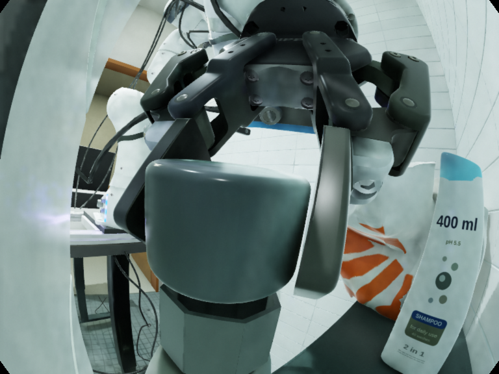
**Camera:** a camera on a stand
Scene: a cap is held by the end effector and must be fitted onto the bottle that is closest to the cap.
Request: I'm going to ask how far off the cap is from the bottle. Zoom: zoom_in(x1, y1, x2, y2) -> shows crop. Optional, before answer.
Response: zoom_in(80, 104, 350, 374)
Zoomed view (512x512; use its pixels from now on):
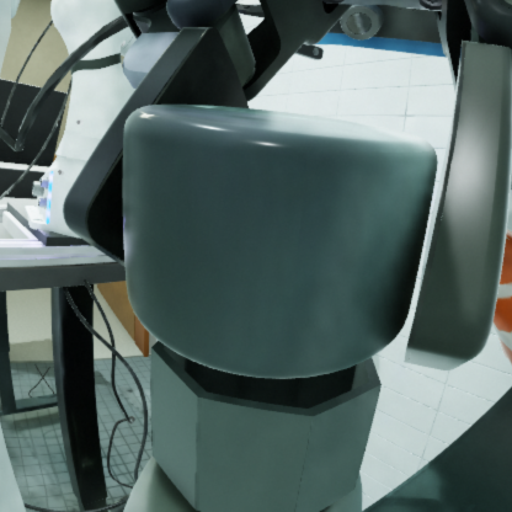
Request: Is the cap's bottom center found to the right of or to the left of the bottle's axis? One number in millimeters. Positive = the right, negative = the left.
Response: -1.0
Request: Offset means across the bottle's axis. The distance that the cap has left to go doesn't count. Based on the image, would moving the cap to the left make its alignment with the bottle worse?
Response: Yes
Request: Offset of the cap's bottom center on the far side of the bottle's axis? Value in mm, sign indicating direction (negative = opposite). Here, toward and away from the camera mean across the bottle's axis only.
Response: 0.3
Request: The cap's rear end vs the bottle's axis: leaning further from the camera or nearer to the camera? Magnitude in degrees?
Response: 12° nearer
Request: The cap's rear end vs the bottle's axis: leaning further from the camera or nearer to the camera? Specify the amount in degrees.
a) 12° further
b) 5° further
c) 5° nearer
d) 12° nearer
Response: d
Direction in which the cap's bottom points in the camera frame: [-0.12, 0.98, 0.16]
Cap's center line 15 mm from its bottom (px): (280, 187)
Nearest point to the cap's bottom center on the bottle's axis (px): (277, 297)
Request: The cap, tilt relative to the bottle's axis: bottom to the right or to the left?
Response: Right
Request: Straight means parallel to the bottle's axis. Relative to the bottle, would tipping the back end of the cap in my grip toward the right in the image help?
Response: Yes
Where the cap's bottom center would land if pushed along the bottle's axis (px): (263, 349)
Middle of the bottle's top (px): (270, 351)
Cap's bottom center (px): (270, 296)
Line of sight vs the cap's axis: 60°
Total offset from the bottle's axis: 1.0 mm
